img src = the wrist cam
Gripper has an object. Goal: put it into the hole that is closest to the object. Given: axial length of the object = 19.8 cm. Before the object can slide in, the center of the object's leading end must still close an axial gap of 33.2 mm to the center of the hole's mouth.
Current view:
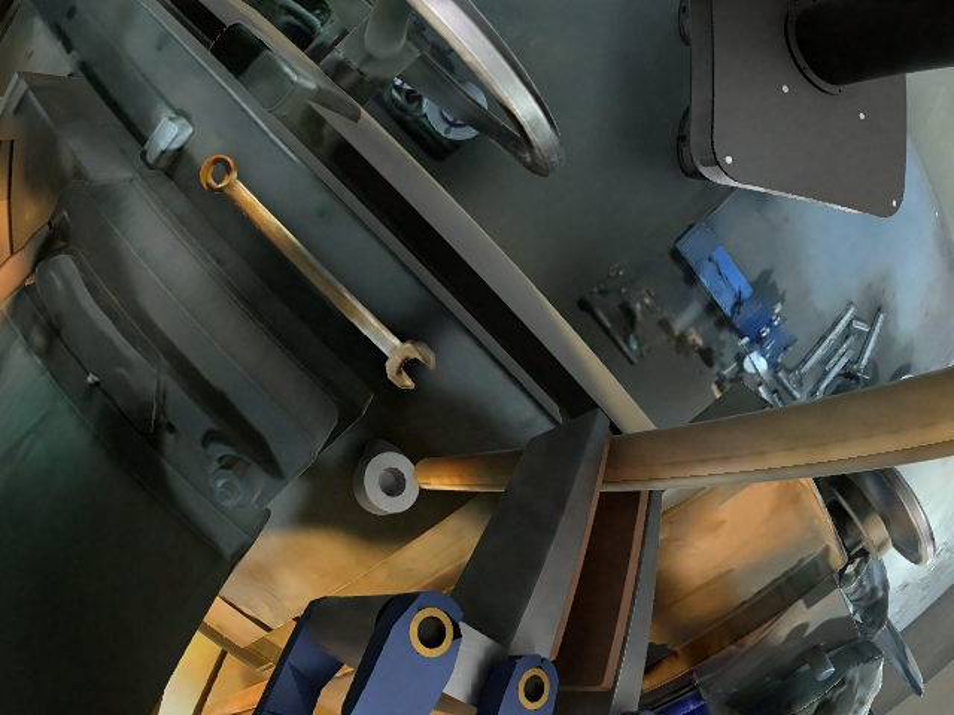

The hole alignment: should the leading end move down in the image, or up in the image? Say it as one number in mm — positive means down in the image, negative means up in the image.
-1

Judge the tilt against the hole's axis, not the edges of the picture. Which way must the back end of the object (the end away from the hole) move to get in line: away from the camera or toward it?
Away from the camera

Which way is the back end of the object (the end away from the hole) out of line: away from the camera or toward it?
Toward it

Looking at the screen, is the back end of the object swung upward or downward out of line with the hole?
downward

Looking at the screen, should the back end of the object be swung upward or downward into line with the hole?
upward
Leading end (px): (427, 473)
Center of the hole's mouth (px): (392, 482)
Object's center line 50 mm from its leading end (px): (491, 471)
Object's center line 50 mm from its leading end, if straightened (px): (503, 451)
